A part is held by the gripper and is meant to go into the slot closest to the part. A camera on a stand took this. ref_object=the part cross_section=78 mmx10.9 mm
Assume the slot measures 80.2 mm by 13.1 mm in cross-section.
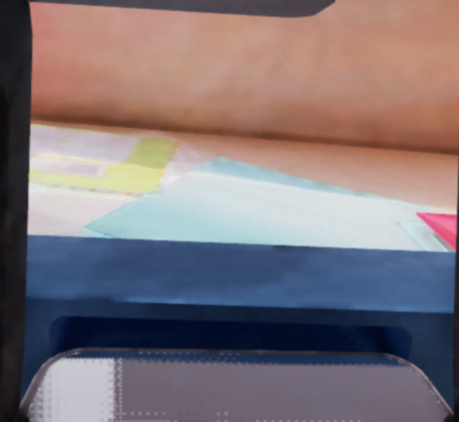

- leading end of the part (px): (232, 365)
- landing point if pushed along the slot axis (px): (231, 354)
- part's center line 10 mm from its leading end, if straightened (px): (235, 399)
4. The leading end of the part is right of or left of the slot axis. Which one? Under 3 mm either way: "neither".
neither
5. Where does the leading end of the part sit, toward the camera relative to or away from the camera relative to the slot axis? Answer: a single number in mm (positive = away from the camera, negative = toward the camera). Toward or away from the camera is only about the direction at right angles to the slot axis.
2
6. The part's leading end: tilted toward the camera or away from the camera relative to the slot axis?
away
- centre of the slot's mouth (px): (233, 346)
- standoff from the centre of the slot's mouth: 4 mm
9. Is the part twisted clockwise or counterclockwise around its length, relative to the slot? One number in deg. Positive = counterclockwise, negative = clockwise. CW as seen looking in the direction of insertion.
0
